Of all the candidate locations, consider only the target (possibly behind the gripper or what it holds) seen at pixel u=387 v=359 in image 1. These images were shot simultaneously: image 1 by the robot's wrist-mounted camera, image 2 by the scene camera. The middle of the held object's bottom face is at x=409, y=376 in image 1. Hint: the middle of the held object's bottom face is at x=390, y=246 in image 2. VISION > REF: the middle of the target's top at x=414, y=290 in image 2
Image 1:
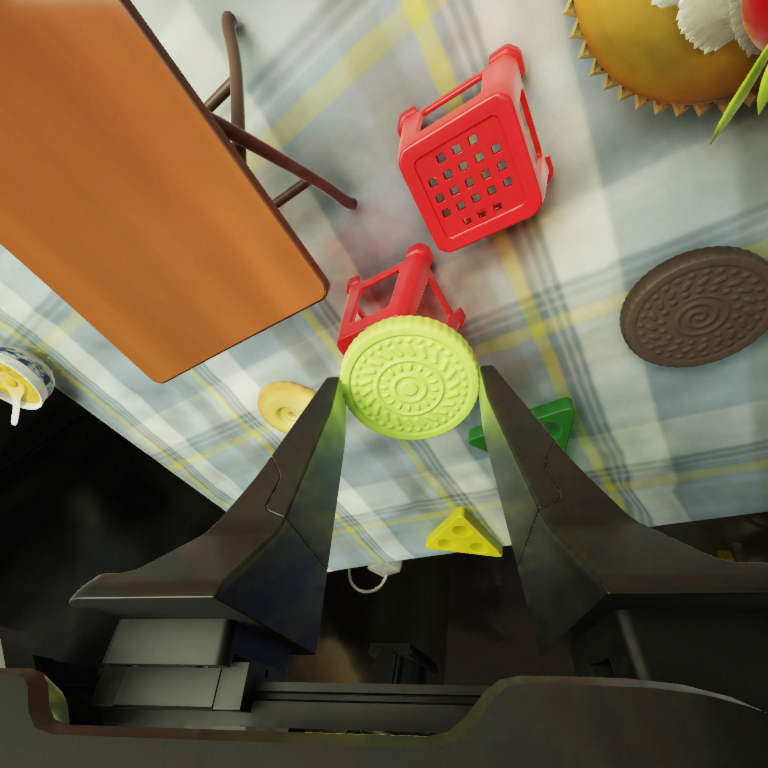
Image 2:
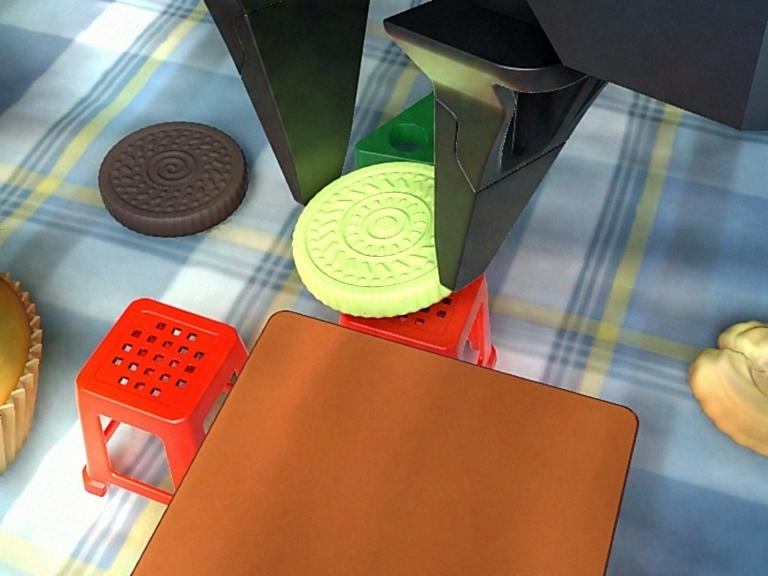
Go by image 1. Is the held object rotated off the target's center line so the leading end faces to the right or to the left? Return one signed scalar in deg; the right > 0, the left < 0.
-7

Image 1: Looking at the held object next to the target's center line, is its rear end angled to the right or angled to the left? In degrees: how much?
right, 7 degrees

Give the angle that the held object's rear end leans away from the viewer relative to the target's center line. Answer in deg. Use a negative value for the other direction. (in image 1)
-8

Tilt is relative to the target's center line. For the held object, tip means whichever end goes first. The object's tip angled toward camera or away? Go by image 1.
away

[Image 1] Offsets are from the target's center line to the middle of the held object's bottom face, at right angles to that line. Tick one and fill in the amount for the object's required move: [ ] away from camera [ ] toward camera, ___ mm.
Away from camera, 1.9 mm

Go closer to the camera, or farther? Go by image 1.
Farther.
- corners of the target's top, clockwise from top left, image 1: x=331, y=341, x=401, y=310, x=443, y=376, x=375, y=399
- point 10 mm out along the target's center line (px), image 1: x=381, y=377
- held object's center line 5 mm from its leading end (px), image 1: x=409, y=384
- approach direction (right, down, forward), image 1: [0.20, -0.65, 0.74]
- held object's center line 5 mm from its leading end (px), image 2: x=387, y=231
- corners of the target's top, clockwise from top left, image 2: x=378, y=233, x=489, y=262, x=454, y=354, x=335, y=319
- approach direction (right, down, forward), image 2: [-0.01, 0.64, 0.77]
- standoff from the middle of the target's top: 7.5 mm
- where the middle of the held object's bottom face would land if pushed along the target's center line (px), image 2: x=390, y=267
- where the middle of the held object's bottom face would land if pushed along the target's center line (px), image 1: x=413, y=362
